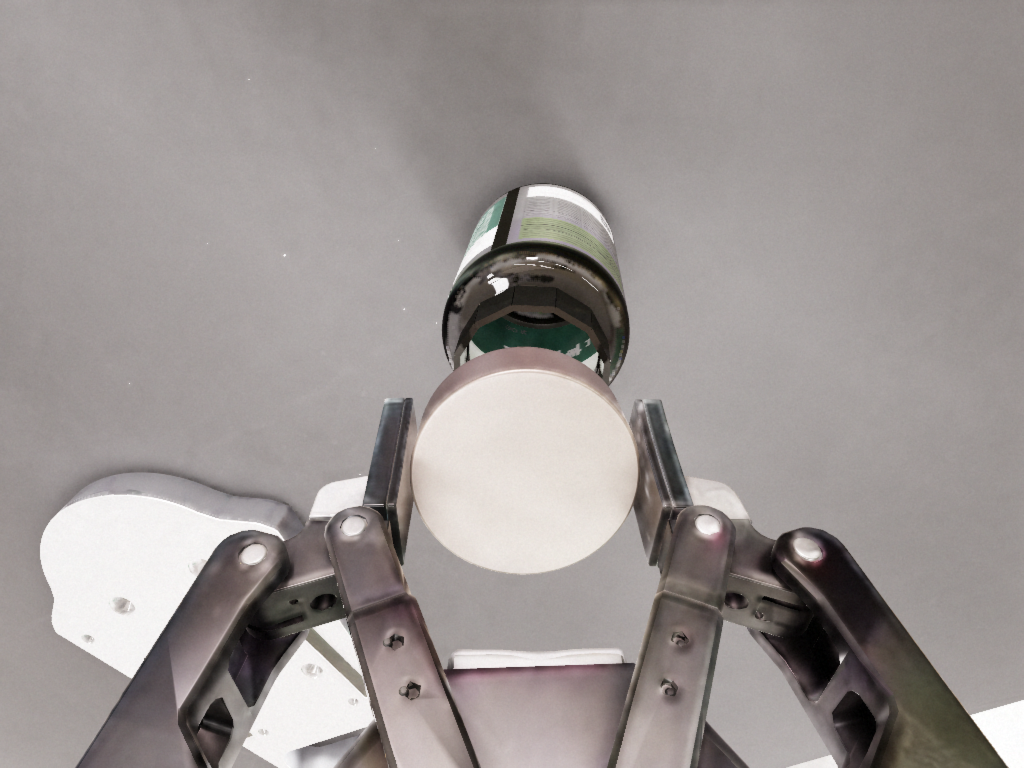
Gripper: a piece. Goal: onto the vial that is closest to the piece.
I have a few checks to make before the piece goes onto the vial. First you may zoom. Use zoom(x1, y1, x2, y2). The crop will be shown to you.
zoom(300, 280, 670, 650)
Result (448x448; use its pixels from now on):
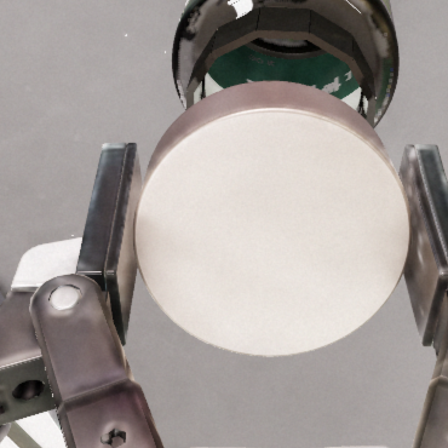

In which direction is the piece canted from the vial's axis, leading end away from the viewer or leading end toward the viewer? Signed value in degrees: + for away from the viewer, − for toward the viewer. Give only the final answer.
10

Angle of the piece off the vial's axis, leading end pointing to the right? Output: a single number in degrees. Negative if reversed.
-4

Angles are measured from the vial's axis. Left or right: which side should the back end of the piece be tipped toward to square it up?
Left

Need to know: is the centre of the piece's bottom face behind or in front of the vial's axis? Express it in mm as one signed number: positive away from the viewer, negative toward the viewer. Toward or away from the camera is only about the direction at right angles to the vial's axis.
2

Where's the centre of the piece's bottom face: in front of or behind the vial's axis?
behind

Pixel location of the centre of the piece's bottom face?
(269, 200)

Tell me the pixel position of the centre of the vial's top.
(279, 117)

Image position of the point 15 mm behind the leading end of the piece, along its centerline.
(272, 233)

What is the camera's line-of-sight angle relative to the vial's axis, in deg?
30 degrees

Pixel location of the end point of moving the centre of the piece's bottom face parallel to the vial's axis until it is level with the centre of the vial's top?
(277, 124)

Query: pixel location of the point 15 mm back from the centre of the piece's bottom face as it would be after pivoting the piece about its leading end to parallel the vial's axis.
(265, 244)
